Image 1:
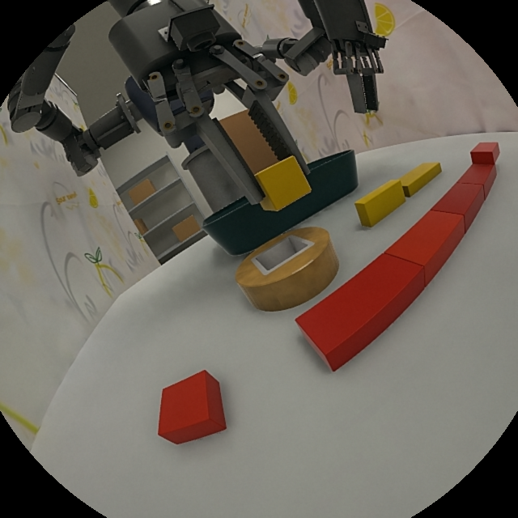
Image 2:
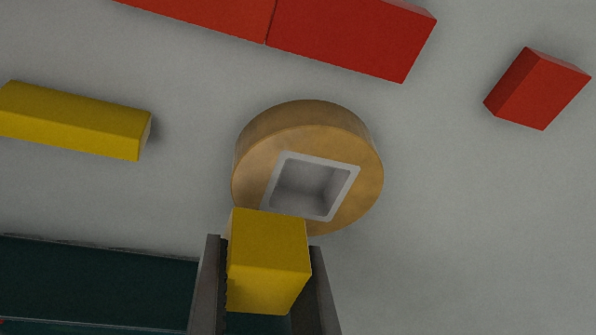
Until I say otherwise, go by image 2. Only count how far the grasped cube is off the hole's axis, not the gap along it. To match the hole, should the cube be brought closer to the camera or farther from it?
Farther
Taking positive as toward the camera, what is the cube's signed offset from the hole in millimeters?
+4.2 mm
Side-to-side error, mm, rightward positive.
-22.4 mm
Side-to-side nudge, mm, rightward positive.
22.4 mm
